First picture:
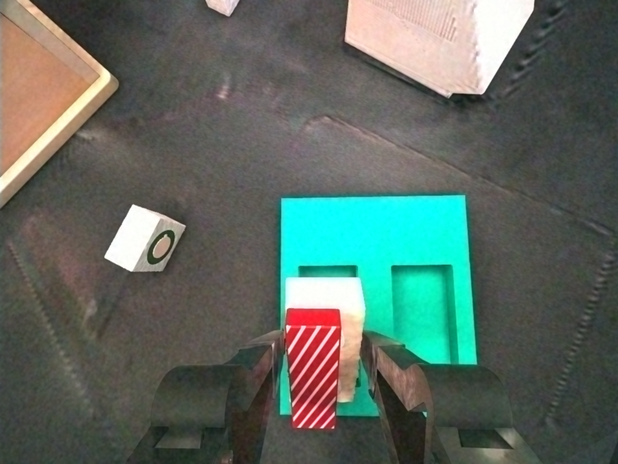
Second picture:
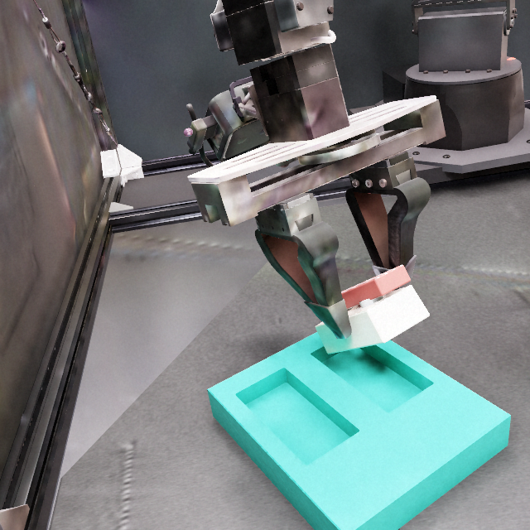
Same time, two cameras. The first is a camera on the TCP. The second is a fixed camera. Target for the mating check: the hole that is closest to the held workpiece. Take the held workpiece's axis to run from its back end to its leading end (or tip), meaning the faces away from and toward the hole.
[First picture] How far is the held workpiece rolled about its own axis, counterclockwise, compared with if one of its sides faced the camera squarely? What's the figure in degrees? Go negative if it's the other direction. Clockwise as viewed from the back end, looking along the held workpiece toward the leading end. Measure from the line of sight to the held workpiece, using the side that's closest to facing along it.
-2
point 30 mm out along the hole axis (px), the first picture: x=329, y=335
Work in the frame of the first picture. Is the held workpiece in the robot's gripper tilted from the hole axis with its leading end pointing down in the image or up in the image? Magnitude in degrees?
up, 38°
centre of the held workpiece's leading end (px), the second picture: x=376, y=338
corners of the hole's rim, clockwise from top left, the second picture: x=309, y=353, x=353, y=330, x=434, y=383, x=388, y=413
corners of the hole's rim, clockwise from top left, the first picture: x=298, y=265, x=357, y=265, x=361, y=387, x=298, y=386
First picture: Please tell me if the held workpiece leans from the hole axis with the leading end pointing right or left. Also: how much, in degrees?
left, 1°
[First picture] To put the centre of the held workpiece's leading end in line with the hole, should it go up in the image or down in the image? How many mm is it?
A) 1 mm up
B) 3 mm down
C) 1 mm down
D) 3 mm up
B
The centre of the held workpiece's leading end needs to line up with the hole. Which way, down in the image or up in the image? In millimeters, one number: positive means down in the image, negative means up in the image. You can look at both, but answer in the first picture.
3
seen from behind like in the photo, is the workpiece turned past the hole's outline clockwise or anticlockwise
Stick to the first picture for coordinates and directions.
clockwise
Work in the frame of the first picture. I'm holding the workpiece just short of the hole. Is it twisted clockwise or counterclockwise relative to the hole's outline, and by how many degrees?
Clockwise, 2 degrees.
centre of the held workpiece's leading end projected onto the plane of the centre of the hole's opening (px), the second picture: x=377, y=367
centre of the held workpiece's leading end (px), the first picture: x=321, y=326
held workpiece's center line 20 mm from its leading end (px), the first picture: x=322, y=359
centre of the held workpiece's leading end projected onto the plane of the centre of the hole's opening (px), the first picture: x=322, y=319
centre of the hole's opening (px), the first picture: x=328, y=324
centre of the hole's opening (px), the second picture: x=368, y=367
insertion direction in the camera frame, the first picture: [0.05, 0.12, 0.99]
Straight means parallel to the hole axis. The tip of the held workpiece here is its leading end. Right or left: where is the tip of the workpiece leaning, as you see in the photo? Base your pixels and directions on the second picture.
right
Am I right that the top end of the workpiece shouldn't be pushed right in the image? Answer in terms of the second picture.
No
